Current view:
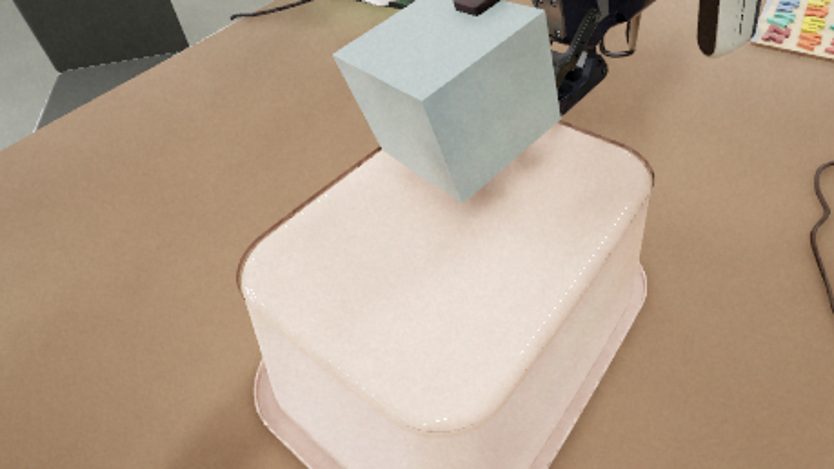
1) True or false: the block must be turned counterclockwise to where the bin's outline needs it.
True
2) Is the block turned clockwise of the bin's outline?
Yes.
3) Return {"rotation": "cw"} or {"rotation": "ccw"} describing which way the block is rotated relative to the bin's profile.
{"rotation": "cw"}
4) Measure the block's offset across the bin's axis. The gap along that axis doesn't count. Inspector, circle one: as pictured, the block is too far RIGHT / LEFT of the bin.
Right
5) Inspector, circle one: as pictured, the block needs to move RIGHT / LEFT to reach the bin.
Left
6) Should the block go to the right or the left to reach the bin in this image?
The left
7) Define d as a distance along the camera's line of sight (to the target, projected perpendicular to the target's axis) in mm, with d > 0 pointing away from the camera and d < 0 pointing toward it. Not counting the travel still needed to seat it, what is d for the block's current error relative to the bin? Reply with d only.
31.9
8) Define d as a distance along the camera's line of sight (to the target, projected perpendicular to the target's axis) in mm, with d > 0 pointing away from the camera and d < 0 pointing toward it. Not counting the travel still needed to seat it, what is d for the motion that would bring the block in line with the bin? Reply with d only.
-31.9
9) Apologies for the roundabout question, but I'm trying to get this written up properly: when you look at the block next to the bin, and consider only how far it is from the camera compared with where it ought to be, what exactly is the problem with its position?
It's too far from the camera
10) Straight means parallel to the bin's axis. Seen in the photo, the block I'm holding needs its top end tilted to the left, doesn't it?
No
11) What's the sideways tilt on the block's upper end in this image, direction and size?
Left, 15°
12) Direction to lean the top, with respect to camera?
Away from the camera.
